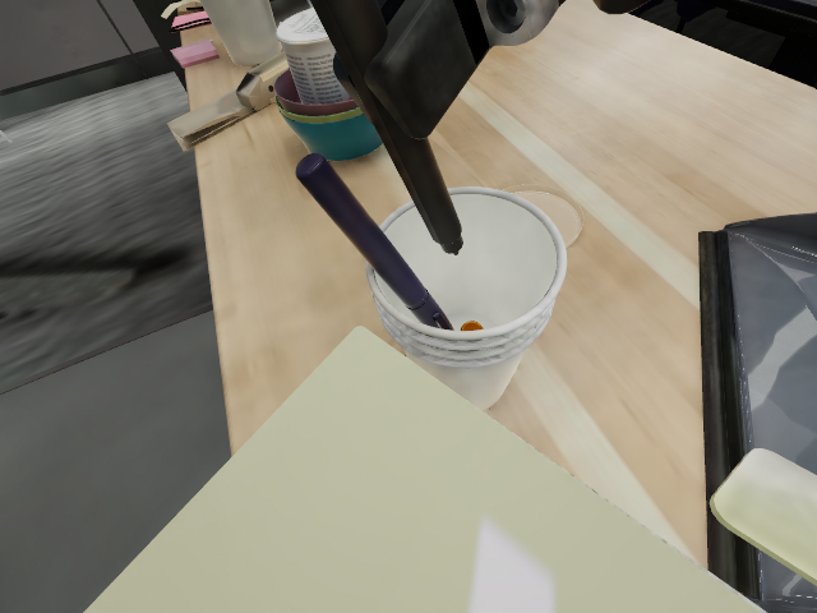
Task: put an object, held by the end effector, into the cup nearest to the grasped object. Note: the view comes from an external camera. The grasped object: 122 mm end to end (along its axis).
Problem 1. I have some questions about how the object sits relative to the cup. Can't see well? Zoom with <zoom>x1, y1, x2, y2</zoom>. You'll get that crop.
<zoom>270, 70, 680, 480</zoom>
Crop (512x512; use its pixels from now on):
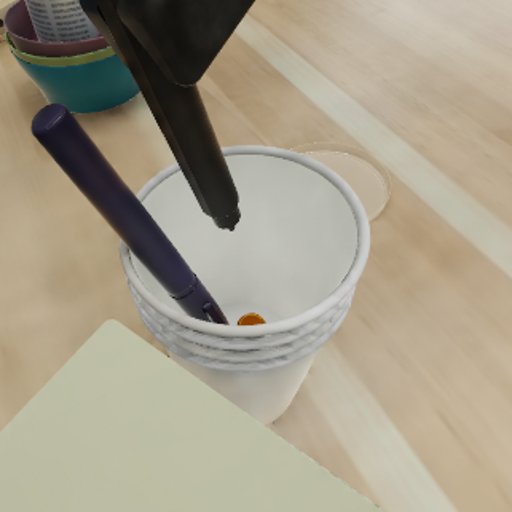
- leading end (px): [232, 229]
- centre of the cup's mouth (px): [240, 225]
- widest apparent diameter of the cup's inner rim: 232 px
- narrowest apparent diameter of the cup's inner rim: 173 px
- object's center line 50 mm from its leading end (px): [180, 111]
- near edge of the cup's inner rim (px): [242, 324]
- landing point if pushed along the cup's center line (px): [232, 232]
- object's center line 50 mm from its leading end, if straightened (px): [228, 78]

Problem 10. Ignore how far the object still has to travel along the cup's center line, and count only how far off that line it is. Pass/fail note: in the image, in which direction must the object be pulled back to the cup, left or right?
Right

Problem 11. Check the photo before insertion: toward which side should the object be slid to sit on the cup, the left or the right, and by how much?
The right, 2.4 mm

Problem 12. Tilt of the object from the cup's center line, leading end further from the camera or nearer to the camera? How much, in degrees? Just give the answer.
further, 10°

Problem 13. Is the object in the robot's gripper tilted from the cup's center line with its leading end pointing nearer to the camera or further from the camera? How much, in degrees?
further, 10°

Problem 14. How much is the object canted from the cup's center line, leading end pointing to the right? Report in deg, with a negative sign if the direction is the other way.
+12

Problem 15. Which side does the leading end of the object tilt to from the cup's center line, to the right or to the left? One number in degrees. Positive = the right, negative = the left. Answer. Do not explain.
+12

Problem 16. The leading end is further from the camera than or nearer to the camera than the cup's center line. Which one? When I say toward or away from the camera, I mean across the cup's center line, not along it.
nearer

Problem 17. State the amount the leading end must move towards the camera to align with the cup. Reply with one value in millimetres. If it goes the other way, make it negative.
-2.8
